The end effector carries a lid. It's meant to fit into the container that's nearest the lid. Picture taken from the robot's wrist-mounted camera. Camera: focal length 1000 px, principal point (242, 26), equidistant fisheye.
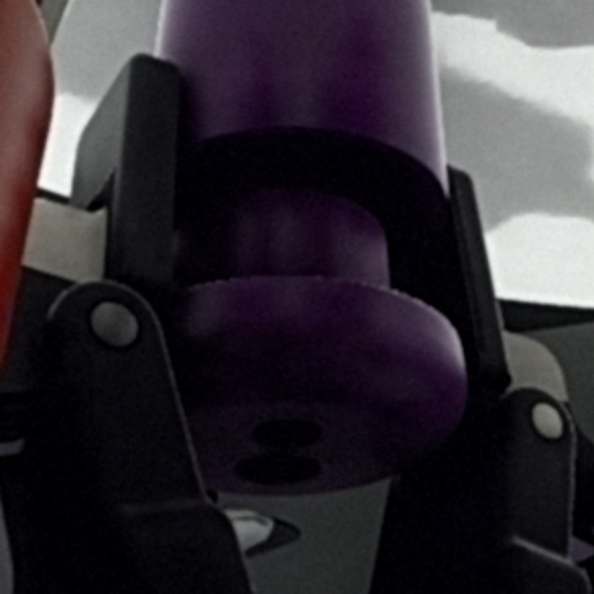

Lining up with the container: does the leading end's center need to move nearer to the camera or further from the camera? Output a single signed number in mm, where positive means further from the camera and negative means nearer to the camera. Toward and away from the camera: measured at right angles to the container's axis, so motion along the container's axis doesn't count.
-2

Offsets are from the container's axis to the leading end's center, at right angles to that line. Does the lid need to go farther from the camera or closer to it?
Closer to the camera, by 2 mm.

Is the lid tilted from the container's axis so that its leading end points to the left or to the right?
left

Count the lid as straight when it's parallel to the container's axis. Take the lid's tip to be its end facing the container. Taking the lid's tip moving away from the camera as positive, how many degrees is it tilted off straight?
3°

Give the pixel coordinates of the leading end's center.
(279, 248)

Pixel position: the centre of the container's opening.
(292, 217)

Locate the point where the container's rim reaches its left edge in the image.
(147, 212)

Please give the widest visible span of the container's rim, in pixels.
287

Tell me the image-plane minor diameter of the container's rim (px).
145

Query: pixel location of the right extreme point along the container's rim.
(436, 219)

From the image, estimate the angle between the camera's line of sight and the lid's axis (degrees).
58

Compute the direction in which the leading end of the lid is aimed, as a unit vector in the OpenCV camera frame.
[0.01, -0.71, 0.70]

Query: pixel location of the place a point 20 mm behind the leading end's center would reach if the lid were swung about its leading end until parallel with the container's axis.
(274, 384)

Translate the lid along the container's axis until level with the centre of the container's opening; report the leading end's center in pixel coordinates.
(279, 225)
